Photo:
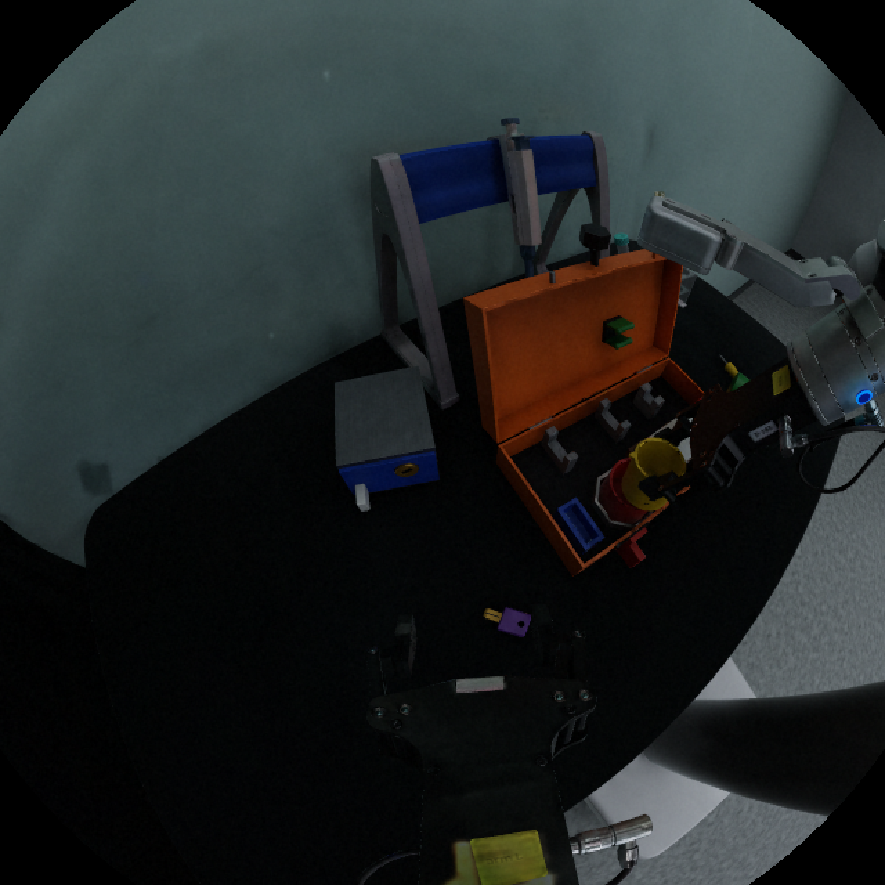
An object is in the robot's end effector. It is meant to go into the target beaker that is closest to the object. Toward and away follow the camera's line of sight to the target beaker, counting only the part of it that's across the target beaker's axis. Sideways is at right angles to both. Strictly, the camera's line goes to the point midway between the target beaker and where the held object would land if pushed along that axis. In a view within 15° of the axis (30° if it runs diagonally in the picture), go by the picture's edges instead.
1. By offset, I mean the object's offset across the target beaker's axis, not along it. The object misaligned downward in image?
Yes

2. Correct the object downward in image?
No

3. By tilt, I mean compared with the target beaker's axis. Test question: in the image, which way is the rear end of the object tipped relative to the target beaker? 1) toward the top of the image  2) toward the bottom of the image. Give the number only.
1

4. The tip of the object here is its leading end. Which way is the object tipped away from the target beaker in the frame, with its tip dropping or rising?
dropping
